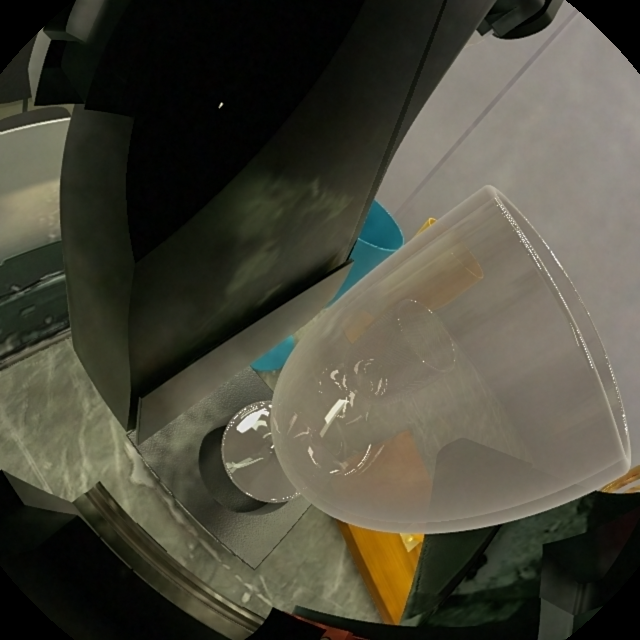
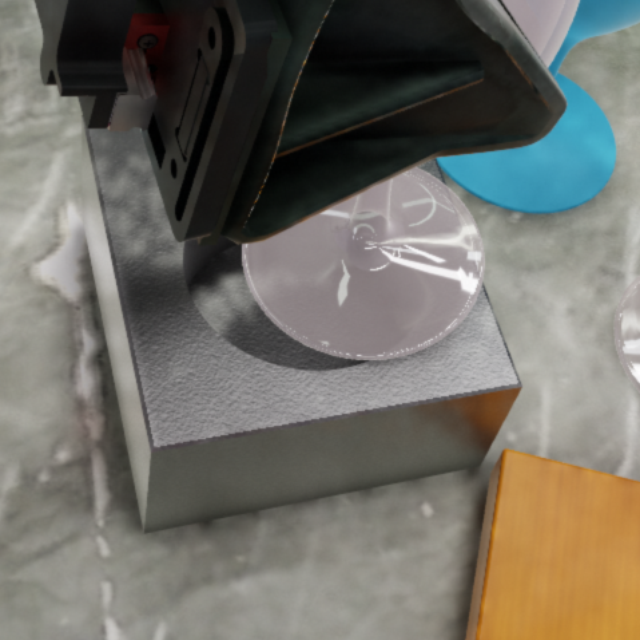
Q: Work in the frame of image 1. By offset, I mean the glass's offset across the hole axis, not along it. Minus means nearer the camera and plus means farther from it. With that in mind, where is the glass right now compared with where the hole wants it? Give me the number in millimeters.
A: +14.7 mm
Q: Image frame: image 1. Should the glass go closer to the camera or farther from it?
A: Closer
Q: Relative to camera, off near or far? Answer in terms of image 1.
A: Far
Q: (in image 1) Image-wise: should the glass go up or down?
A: Down
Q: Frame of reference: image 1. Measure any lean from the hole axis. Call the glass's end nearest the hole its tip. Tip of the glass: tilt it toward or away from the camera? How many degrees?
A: Toward, 4°
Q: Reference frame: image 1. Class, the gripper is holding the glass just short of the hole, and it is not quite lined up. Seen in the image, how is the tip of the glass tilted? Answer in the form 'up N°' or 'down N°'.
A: up 3°
